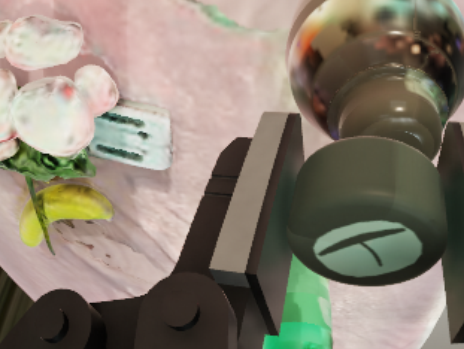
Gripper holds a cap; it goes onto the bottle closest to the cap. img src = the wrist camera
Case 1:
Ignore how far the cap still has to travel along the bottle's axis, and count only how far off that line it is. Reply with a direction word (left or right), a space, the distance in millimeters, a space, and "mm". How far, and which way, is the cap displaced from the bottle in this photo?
left 6.3 mm
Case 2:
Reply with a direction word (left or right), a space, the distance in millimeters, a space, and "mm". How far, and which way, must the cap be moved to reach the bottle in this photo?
right 6.3 mm
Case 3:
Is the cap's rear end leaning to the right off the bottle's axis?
No
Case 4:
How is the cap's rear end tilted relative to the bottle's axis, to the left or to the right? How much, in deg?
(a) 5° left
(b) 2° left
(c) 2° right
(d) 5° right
a
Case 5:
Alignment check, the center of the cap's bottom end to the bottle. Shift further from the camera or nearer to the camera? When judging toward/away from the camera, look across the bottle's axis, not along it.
Further
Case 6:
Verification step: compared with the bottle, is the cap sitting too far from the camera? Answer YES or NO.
NO
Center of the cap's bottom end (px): (370, 188)
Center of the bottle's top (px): (394, 153)
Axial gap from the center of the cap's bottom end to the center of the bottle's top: 16.3 mm
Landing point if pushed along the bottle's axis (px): (364, 137)
